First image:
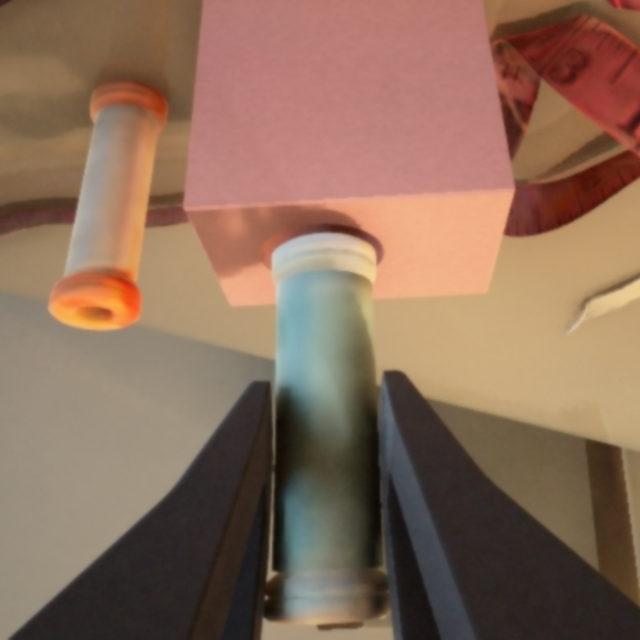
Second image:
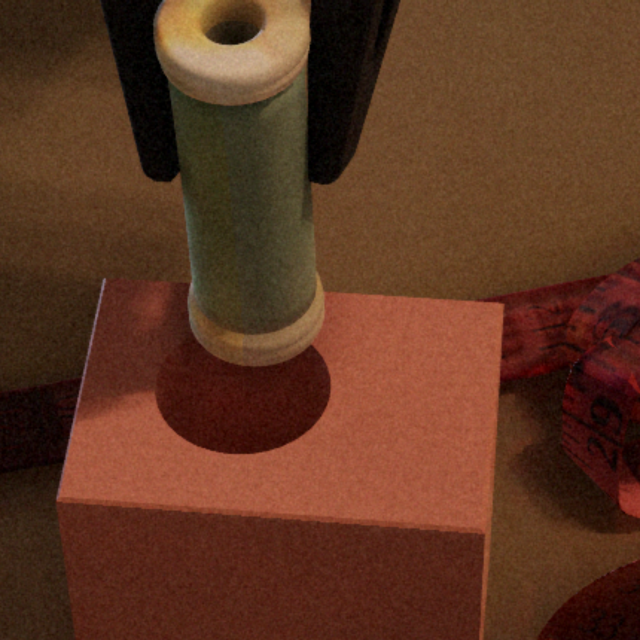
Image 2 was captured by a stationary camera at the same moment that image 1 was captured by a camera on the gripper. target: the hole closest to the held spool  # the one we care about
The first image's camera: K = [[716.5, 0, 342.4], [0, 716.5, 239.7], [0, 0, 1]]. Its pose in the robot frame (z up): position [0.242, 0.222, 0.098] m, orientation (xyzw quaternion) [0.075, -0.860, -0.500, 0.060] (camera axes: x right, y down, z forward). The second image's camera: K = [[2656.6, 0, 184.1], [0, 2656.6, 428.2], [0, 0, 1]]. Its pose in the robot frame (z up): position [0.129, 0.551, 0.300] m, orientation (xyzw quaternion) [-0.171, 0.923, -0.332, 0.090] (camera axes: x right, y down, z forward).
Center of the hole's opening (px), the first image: [322, 255]
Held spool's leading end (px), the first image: [323, 251]
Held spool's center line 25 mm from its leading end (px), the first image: [325, 395]
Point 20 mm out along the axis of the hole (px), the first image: [323, 356]
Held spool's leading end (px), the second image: [257, 316]
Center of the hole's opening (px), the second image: [242, 386]
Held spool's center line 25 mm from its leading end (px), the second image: [246, 195]
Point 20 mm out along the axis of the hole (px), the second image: [237, 283]
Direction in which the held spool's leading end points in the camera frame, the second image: [0.07, 0.58, 0.81]
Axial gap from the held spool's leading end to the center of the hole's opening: 4.1 mm
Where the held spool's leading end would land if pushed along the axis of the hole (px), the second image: [258, 337]
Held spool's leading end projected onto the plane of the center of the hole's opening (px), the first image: [323, 231]
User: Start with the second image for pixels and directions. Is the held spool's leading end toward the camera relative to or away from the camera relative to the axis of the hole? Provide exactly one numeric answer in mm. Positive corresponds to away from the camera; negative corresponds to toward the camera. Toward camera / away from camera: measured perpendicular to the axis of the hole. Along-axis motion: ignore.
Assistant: 8.6
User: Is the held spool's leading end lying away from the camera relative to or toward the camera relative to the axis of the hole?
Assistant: Away
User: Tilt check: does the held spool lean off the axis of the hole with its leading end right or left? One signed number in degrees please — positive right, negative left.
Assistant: 1.3
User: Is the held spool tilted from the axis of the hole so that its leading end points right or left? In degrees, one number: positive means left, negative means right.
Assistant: -1.3
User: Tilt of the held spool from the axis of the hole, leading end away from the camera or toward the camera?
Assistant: Away
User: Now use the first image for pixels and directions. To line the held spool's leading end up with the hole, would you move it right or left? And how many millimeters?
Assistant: 0.3 mm left
